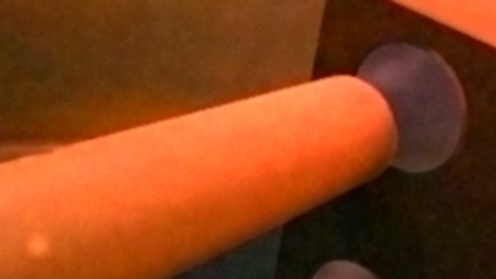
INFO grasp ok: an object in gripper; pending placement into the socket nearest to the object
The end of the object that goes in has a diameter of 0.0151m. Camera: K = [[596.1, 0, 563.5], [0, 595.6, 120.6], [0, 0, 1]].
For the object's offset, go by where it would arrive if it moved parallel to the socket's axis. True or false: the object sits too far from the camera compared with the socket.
True

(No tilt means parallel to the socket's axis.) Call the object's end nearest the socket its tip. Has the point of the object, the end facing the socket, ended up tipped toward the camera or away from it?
Toward the camera

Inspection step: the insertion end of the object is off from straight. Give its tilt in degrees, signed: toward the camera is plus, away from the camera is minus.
3°

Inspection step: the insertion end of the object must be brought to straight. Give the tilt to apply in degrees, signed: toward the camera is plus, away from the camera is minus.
-3°

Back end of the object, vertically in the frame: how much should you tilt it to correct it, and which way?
3°, up
